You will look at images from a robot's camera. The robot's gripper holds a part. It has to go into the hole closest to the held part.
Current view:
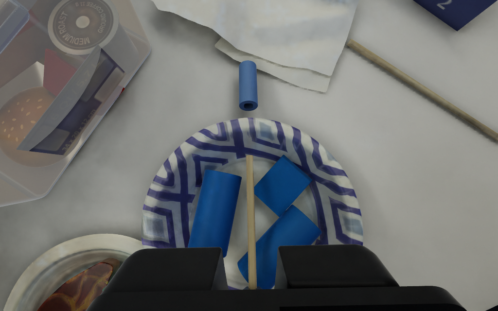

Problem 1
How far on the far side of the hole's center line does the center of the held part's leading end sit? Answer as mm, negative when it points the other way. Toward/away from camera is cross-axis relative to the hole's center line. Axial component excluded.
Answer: 3.3
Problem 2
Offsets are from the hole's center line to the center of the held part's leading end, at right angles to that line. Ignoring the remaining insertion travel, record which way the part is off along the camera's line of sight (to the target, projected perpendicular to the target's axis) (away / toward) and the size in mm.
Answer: Away, 3.3 mm
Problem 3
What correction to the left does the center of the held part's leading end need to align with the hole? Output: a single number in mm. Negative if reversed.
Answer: 0.1
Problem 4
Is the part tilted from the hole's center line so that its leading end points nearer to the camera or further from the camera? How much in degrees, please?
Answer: Nearer, 1 degree
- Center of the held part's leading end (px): (249, 156)
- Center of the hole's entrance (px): (248, 106)
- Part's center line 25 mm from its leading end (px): (250, 189)
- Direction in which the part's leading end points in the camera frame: [-0.02, -0.95, 0.32]
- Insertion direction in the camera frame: [-0.02, -0.94, 0.35]
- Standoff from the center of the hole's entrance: 40.9 mm
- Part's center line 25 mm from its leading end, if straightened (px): (250, 189)
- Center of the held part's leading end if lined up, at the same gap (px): (249, 154)
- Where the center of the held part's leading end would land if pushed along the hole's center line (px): (248, 108)
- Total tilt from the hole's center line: 1 degree
